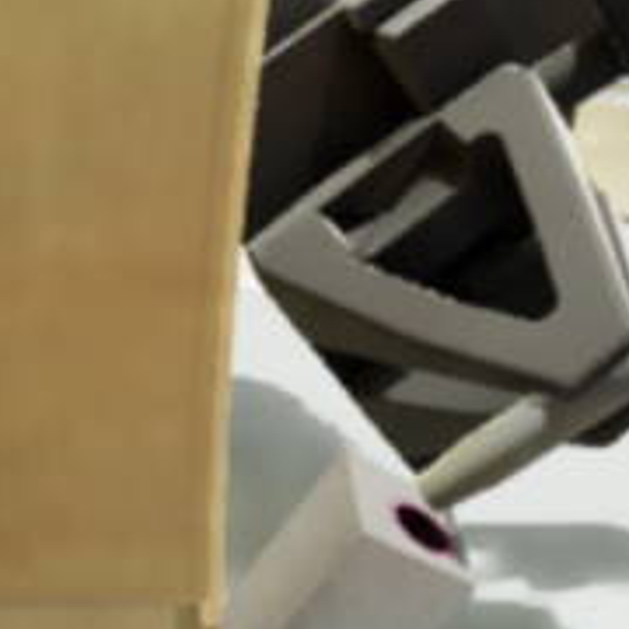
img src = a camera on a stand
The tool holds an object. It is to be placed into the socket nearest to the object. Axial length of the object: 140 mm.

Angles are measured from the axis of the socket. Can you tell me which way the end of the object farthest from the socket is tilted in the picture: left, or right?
Right
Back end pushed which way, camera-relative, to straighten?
Toward the camera.
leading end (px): [426, 496]
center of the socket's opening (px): [422, 528]
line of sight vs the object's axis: 78.3 deg
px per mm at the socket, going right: 6.5
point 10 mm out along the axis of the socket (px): [461, 483]
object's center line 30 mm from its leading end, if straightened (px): [547, 353]
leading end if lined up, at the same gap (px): [437, 510]
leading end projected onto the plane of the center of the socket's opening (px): [411, 514]
